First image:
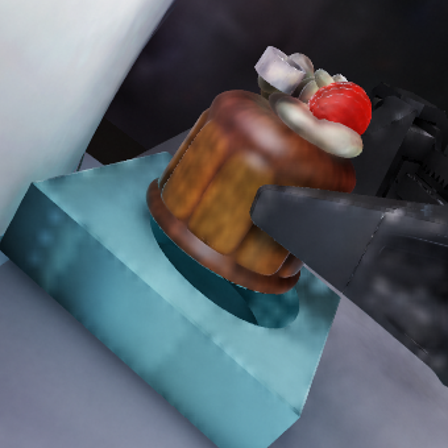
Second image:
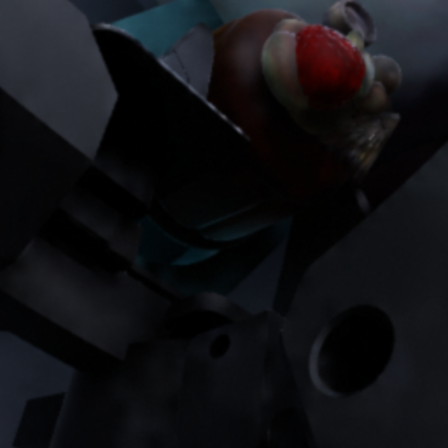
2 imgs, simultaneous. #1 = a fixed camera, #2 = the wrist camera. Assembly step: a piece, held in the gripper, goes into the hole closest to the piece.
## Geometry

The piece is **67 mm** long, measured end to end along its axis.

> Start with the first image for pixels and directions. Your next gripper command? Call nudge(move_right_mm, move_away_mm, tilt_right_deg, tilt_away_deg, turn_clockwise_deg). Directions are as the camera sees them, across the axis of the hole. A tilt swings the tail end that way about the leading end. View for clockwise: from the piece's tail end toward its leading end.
nudge(6.7, -2.1, 4, -1, 0)
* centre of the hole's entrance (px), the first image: (227, 257)
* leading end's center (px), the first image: (221, 235)
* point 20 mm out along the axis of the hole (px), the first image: (260, 216)
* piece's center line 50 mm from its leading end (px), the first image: (300, 116)
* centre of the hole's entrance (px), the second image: (172, 159)
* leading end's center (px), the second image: (197, 150)
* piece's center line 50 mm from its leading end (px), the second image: (326, 88)
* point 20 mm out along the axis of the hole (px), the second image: (213, 140)
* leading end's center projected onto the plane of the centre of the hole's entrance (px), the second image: (188, 154)
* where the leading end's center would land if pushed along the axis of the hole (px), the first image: (214, 244)
